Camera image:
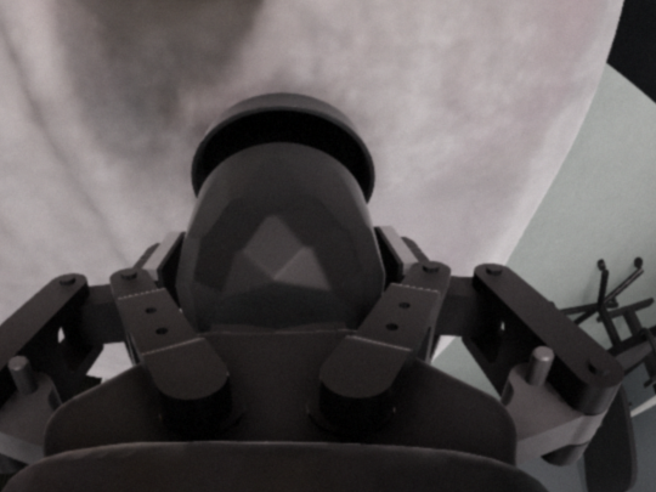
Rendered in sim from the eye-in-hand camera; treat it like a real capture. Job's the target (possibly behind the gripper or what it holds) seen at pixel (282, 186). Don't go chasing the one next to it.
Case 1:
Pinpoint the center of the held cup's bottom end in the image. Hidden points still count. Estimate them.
(280, 224)
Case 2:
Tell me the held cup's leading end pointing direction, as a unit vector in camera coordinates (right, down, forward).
[0.00, -0.38, 0.92]
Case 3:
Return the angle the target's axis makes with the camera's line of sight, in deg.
42
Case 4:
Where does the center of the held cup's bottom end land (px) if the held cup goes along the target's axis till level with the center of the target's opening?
(281, 201)
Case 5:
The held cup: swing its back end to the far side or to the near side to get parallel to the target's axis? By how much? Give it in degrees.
15 degrees to the far side
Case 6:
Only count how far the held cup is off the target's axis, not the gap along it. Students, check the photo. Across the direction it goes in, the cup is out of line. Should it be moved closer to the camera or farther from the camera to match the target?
Closer
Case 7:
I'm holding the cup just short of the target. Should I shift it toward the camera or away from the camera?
I should shift it toward the camera.
